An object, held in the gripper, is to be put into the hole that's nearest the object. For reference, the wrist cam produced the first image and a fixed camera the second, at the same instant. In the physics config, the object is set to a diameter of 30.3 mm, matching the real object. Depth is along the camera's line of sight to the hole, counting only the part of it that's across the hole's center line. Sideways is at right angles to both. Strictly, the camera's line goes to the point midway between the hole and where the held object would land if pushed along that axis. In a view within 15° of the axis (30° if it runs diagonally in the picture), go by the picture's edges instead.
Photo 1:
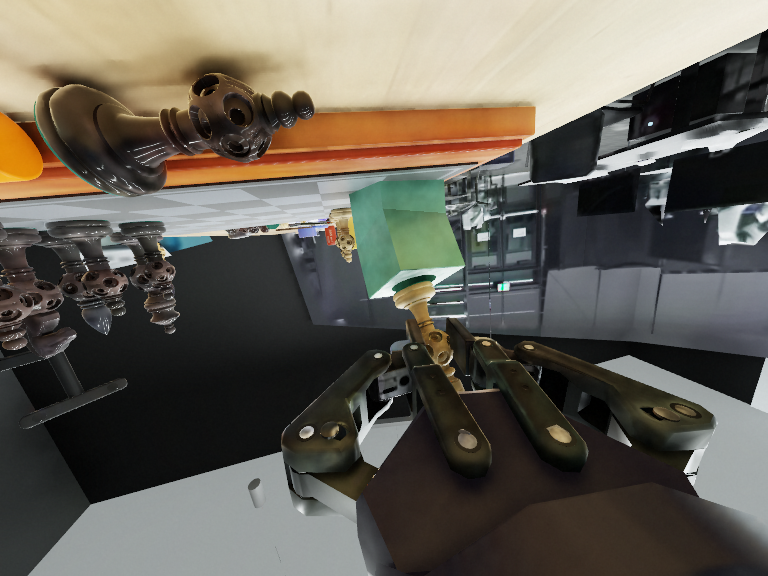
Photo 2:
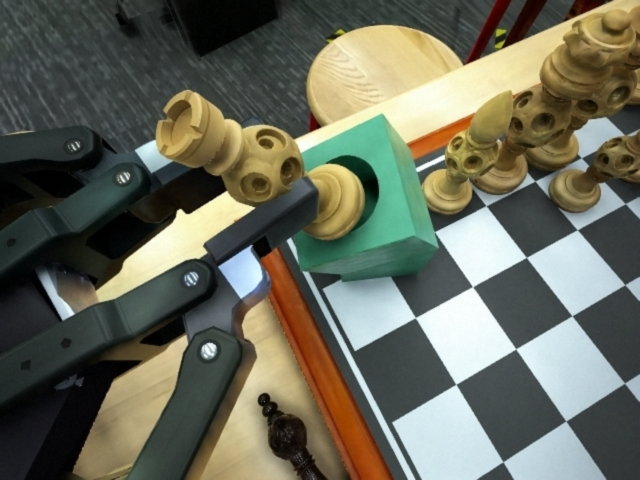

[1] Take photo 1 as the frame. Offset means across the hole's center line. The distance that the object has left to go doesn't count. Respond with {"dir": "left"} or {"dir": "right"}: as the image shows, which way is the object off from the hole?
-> {"dir": "left"}

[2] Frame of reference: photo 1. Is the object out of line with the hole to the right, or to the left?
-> left

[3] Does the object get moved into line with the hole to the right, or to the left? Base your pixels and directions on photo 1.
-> right

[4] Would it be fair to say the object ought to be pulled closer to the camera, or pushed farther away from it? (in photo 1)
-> pushed

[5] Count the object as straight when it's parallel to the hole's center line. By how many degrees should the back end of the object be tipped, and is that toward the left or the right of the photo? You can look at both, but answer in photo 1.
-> 4°, toward the left.
